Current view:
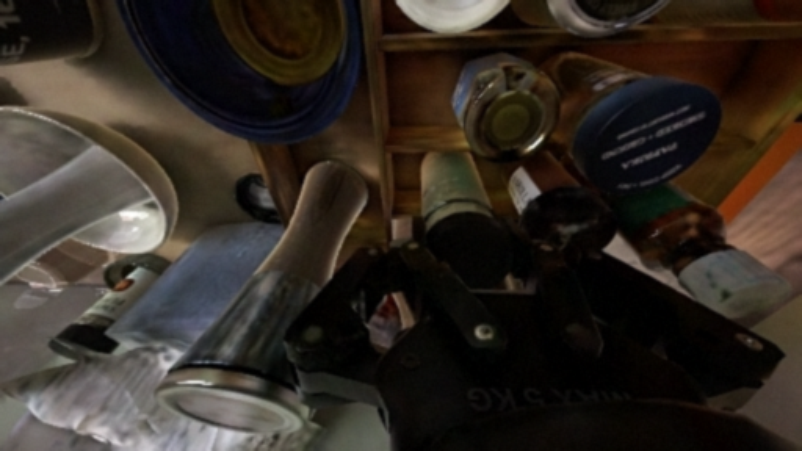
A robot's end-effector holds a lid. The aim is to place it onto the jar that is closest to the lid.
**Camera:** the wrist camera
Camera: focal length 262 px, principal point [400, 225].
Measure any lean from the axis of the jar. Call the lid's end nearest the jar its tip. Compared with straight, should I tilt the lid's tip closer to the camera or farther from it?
Closer to the camera.
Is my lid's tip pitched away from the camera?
Yes.
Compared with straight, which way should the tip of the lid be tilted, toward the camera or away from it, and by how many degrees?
Toward the camera, 10.0°
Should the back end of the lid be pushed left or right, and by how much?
Left, 4.9°
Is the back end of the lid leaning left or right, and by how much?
Right, 4.9°
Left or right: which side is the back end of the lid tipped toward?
Right
